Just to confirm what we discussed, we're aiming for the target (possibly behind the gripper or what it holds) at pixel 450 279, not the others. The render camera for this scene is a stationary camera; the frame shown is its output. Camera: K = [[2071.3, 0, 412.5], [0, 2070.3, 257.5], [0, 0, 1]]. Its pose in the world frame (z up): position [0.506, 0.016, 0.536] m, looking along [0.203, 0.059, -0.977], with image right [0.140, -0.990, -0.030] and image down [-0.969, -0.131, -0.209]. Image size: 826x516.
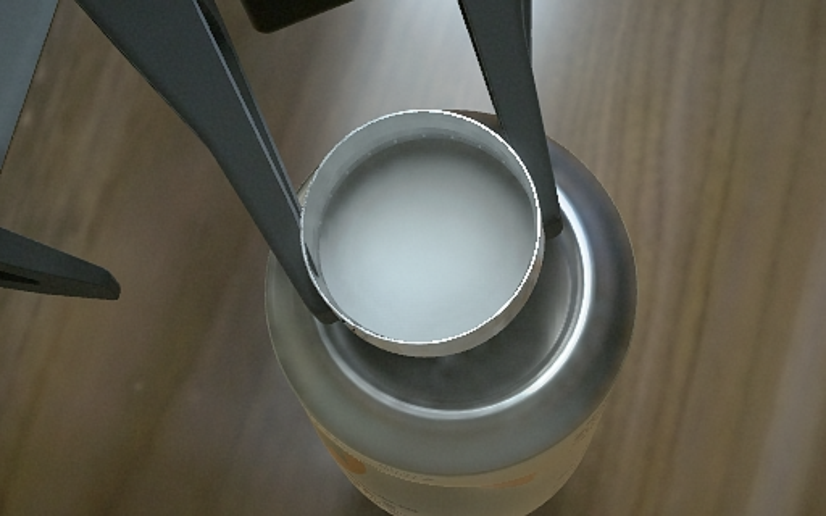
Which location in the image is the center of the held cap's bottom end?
(430,248)

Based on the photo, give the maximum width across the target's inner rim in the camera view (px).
257 px

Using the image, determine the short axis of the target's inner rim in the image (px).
250 px

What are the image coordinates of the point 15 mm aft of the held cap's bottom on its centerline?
(421,228)

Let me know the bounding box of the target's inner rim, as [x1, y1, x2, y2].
[322, 155, 579, 407]

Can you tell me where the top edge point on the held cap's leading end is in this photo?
(430,140)

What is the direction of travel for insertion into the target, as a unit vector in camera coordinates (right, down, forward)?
[0.03, 0.21, 0.98]

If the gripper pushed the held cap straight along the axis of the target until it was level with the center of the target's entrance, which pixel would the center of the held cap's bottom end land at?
(432,265)

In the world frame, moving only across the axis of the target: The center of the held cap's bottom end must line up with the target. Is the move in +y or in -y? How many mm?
-y, 3 mm

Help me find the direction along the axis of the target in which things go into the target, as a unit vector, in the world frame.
[0.00, 0.00, -1.00]

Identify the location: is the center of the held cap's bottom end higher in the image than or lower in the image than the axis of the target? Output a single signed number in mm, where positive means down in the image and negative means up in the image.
-3

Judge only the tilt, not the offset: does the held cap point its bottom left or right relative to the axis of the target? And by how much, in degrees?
right, 5 deg

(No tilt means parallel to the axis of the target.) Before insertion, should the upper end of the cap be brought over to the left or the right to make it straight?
right

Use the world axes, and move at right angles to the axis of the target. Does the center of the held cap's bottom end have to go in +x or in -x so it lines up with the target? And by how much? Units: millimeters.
-x, 2 mm

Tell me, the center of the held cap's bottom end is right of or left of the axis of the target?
left

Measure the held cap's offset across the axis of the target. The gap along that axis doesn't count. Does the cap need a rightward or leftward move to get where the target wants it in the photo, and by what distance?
Rightward, 3 mm
